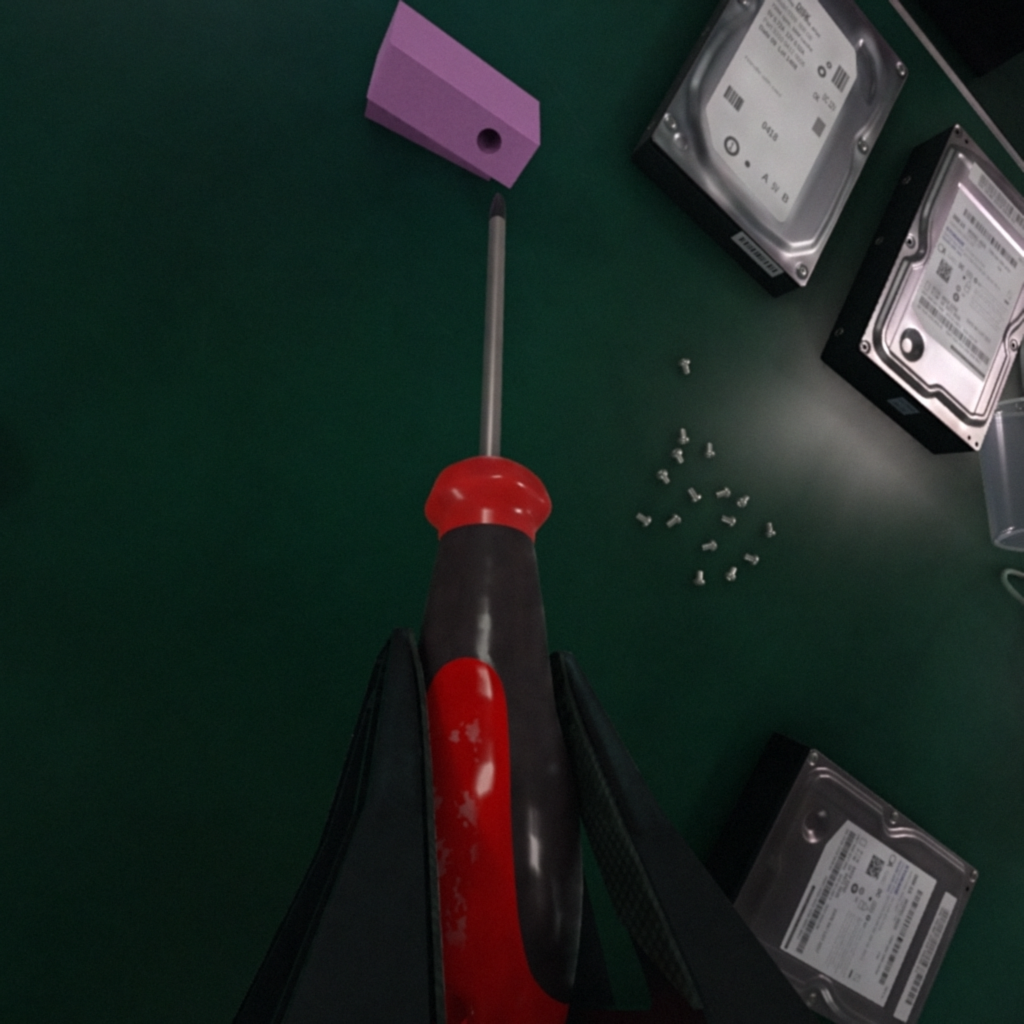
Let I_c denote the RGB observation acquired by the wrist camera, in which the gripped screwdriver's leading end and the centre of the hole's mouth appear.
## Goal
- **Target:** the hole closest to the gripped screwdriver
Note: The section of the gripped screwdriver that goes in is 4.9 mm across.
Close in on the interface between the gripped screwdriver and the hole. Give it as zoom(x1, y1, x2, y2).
zoom(420, 110, 570, 260)
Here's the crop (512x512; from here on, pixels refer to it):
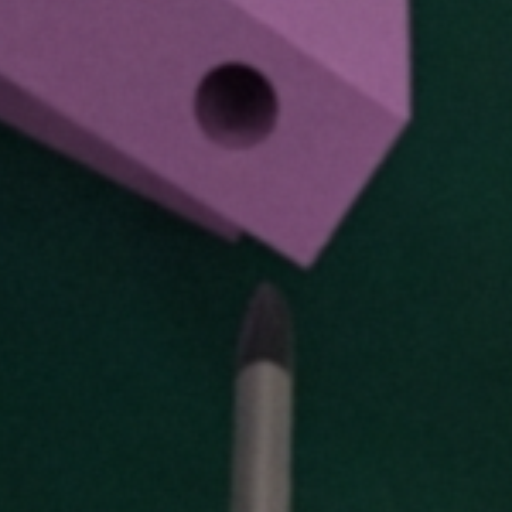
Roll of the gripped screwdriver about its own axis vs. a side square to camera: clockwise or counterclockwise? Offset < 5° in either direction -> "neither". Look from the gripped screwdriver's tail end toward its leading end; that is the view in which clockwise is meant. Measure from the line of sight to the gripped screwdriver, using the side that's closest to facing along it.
clockwise
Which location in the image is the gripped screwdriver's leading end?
(267, 288)
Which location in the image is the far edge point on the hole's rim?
(234, 150)
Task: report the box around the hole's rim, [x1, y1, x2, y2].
[193, 62, 278, 150]
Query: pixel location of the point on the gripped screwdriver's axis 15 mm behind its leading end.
(262, 393)
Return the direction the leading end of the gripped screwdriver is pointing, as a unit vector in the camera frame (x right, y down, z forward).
[0.02, -0.87, 0.50]
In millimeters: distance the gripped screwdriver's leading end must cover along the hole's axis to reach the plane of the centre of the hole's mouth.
28.6 mm
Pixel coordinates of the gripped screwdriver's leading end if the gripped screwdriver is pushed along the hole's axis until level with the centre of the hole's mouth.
(274, 111)
